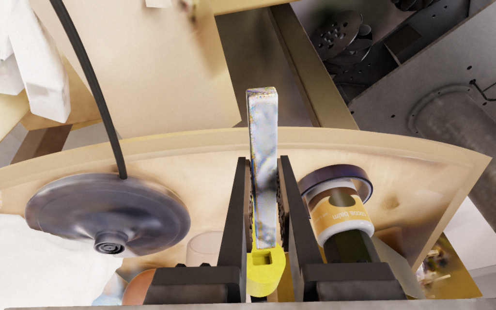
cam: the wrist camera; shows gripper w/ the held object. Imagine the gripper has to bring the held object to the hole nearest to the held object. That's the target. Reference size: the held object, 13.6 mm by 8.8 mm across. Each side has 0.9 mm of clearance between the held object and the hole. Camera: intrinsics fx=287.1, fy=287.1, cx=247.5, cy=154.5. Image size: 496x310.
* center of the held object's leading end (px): (265, 244)
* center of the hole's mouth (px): (262, 258)
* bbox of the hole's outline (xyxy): [251, 250, 272, 265]
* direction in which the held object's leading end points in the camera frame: [0.05, 0.77, 0.63]
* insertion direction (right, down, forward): [-0.06, 0.67, 0.74]
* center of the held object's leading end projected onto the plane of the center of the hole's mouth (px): (261, 260)

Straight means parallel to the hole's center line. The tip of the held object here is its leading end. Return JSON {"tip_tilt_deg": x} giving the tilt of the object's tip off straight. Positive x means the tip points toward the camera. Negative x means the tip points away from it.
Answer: {"tip_tilt_deg": 6}

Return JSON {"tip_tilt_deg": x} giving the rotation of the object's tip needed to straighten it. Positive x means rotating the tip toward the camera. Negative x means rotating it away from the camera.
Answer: {"tip_tilt_deg": -6}

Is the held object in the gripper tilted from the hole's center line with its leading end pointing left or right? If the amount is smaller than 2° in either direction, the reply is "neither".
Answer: right

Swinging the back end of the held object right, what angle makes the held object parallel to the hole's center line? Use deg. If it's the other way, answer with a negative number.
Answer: 8

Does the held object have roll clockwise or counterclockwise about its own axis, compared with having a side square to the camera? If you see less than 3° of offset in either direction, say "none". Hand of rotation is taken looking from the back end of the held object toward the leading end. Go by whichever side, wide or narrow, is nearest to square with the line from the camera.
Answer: counterclockwise

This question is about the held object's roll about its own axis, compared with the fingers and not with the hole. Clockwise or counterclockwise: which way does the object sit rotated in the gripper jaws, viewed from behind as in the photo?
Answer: Counterclockwise
